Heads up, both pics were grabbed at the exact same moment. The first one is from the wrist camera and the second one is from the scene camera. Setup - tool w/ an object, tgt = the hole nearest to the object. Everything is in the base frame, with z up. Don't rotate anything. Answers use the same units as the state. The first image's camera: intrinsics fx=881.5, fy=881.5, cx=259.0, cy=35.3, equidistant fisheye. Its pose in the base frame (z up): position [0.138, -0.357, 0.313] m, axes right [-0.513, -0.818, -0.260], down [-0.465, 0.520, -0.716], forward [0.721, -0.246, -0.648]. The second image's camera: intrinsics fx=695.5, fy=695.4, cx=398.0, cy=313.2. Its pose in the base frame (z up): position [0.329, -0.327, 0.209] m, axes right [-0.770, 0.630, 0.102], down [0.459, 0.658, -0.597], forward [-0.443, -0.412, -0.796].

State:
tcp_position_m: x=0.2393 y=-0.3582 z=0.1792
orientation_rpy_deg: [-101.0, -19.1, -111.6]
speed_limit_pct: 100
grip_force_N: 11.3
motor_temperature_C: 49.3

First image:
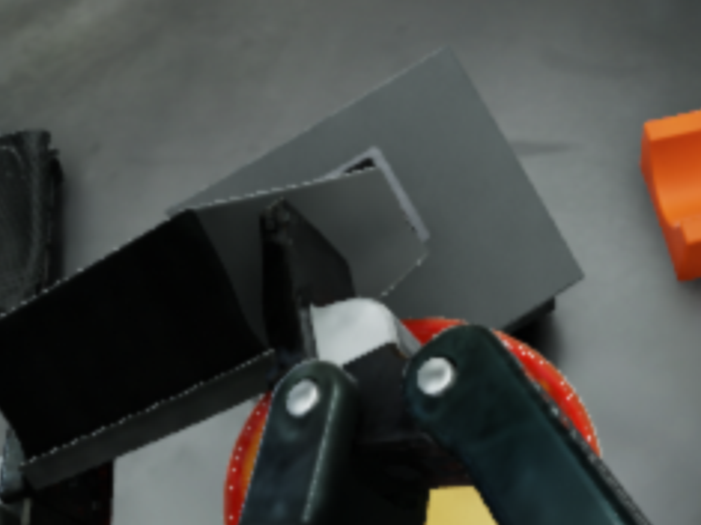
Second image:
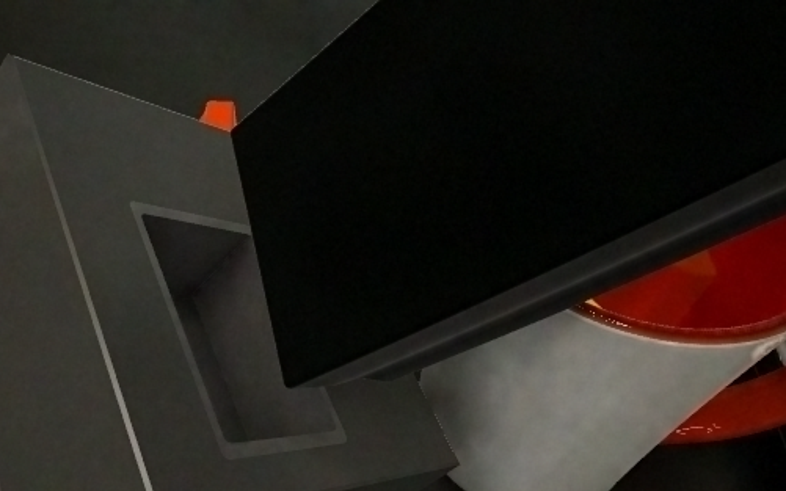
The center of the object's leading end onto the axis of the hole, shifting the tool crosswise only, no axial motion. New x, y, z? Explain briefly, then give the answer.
Now at x=0.2393 y=-0.3582 z=0.1792
Move by x=0.0027 y=0.0010 z=0.0017
x: 0.2393 + 0.0027 = 0.2420
y: -0.3582 + 0.0010 = -0.3572
z: 0.1792 + 0.0017 = 0.1809
Answer: x=0.2420 y=-0.3572 z=0.1809
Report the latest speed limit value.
100%
